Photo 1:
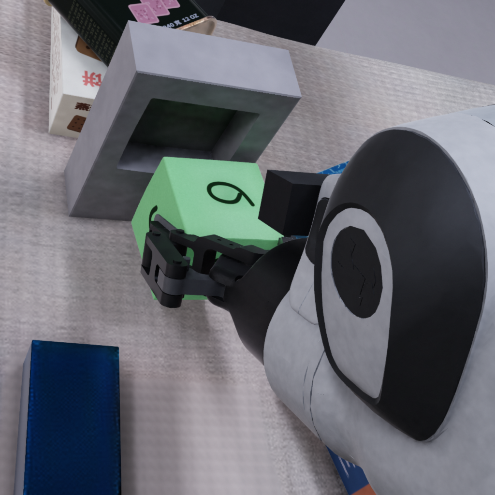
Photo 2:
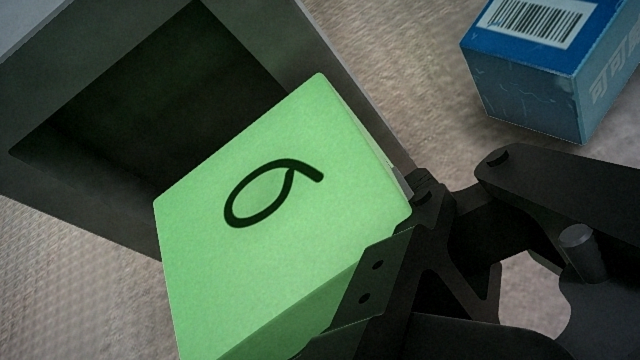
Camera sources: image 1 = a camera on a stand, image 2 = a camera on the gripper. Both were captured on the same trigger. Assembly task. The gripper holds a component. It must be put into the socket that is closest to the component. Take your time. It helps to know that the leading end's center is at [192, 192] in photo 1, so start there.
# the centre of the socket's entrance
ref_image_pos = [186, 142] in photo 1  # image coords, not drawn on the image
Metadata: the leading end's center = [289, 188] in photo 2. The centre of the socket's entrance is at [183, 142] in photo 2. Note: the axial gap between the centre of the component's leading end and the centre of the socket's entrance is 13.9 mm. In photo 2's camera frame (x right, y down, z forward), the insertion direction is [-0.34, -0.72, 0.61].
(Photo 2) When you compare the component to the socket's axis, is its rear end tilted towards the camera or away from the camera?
Towards

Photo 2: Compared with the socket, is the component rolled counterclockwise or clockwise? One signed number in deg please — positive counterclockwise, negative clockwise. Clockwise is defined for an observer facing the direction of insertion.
-1

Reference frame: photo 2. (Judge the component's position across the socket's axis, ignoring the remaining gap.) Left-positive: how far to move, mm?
30 mm

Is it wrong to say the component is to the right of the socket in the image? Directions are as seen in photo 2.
No

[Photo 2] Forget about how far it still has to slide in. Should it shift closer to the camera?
Yes

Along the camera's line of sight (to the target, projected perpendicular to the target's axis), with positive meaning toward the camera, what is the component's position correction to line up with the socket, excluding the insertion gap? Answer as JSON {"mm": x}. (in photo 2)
{"mm": 26}
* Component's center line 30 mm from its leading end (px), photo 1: [203, 226]
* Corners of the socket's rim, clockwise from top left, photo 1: [150, 97], [260, 113], [216, 180], [114, 169]
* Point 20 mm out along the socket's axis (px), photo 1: [190, 166]
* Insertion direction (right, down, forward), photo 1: [-0.19, -0.85, 0.49]
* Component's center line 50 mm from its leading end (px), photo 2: [336, 296]
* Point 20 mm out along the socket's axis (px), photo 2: [195, 184]
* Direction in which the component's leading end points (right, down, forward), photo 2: [-0.33, -0.64, 0.70]
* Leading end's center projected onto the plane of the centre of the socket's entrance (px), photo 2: [278, 162]
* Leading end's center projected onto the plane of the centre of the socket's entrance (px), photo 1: [189, 176]

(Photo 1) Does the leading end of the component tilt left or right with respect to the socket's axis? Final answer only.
Left
